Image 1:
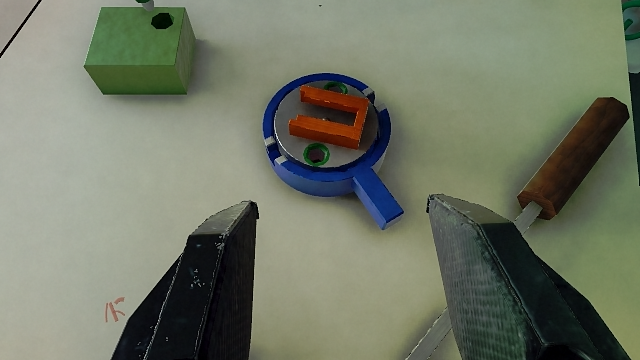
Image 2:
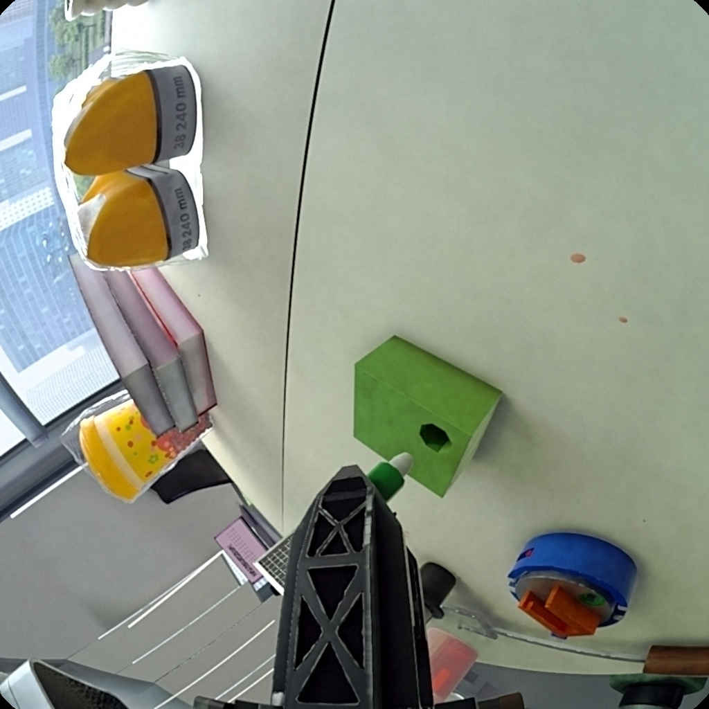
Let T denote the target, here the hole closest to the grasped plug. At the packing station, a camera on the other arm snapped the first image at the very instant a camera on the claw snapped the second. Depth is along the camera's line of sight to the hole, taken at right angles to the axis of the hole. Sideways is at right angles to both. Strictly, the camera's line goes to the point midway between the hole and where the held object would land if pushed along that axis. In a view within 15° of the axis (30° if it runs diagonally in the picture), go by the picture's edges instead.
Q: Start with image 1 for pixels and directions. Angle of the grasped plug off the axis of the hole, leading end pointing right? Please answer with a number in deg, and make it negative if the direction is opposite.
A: 3
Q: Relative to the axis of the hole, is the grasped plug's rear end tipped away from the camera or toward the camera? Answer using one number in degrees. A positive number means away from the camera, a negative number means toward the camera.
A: 0
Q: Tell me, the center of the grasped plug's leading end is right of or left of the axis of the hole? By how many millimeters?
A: Left, 3.8 mm
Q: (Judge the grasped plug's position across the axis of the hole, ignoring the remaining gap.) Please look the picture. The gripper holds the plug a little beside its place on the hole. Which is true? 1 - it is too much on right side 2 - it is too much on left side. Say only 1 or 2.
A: 2
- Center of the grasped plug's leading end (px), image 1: (150, 8)
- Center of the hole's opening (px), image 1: (162, 20)
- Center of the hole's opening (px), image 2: (435, 438)
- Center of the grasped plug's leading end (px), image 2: (408, 457)
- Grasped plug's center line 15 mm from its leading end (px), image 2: (380, 485)
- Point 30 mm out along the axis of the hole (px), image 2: (382, 496)
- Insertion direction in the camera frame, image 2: [0.67, -0.47, 0.58]
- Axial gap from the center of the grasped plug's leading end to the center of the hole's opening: 11.3 mm
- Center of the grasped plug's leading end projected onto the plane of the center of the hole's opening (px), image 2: (426, 437)
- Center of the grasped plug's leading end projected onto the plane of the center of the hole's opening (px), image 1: (156, 23)
